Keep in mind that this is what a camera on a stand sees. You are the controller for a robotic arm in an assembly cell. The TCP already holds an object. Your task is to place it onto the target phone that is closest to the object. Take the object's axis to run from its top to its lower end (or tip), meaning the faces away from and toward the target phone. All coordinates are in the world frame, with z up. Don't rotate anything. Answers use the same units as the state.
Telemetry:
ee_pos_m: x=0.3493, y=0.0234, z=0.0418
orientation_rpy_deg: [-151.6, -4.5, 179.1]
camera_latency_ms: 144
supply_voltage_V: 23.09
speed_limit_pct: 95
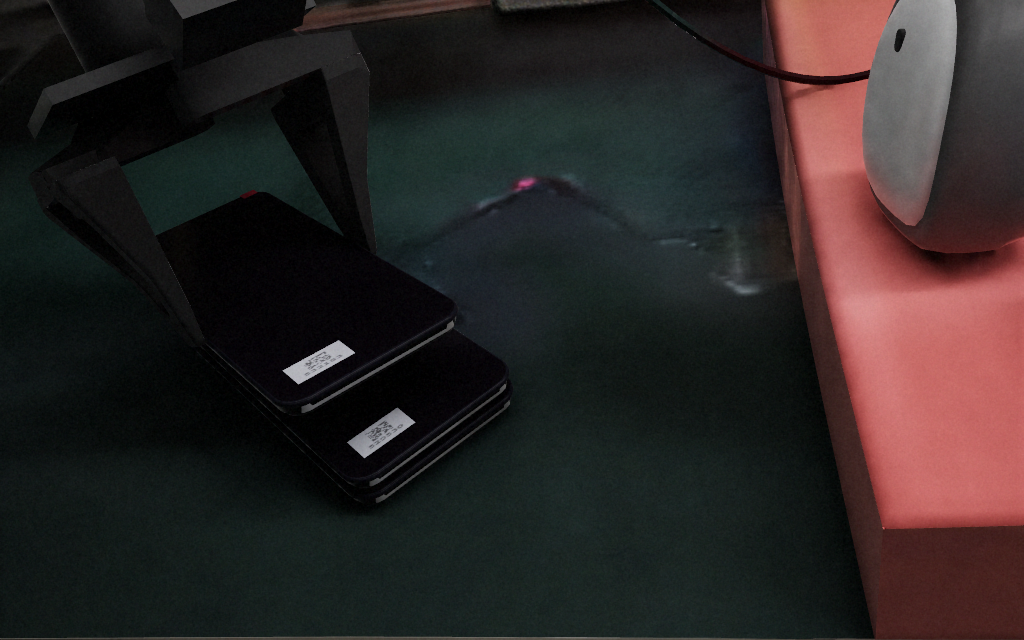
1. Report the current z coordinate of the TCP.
0.0418
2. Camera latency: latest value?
144 ms
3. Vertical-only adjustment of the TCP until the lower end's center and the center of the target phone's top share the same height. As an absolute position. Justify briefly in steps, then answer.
Now at x=0.3493, y=0.0234, z=0.0418
Move by x=0.0000, y=0.0000, z=-0.0206
x: 0.3493 + 0.0000 = 0.3493
y: 0.0234 + 0.0000 = 0.0234
z: 0.0418 - 0.0206 = 0.0212
So: x=0.3493, y=0.0234, z=0.0212
